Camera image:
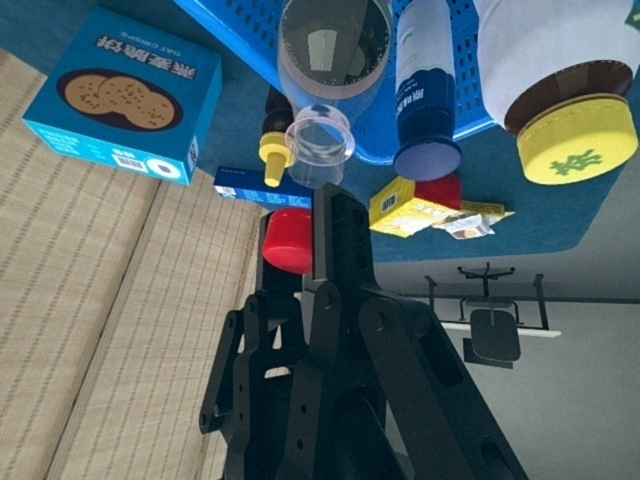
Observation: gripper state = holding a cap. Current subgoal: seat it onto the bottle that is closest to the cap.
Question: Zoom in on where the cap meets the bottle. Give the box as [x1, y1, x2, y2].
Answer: [210, 100, 370, 260]
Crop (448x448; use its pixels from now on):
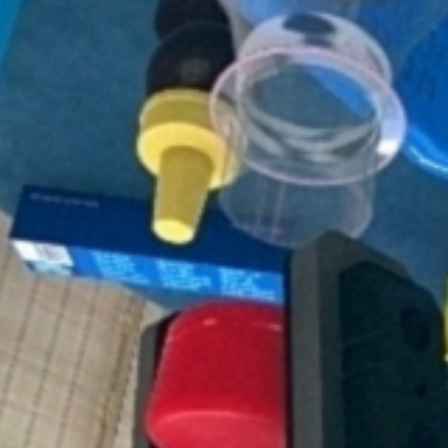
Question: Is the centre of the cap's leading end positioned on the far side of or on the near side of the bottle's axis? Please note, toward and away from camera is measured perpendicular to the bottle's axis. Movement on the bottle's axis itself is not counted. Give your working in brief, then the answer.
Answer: Leading end at (263, 356), bottle at (294, 208)
Gap along the axis ≈ 23.8 mm
Pushed straight on, it lands at (283, 228)
Its miss has a component of 21.1 px to the far side
Scale that way ≈ 3.35 px/mm
Offset = 21.1 / 3.35 = 6.3 mm
Final answer: Far side
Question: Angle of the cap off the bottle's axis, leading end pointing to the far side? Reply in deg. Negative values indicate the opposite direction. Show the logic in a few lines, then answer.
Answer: If it were straight, the cap would be seen about 68° from end-on
It's seen about 60° from end-on
Its back end leans 68 - 60 = 8° to the near side, so its leading end points to the far side
Final answer: 8
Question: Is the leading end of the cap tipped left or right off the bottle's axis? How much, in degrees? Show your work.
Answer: Leading end at (263, 356)
10 mm back along its center line: (251, 412)
If it were straight, that would be at (254, 416)
The difference has a component of 3.6 px left
At about 6.55 px/mm, that's 3.6 / 6.55 = 0.5 mm
Its back end leans asin(0.5 / 10) = 3° that way, so its leading end points right
Final answer: Right, 3 deg
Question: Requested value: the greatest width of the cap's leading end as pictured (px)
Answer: 195 px
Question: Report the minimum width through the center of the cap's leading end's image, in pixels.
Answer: 97 px
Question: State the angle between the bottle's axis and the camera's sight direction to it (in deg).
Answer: 57 deg
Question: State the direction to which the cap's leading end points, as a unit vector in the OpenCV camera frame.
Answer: [0.16, -0.87, 0.47]
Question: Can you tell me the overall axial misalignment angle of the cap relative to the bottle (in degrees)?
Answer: 9 deg
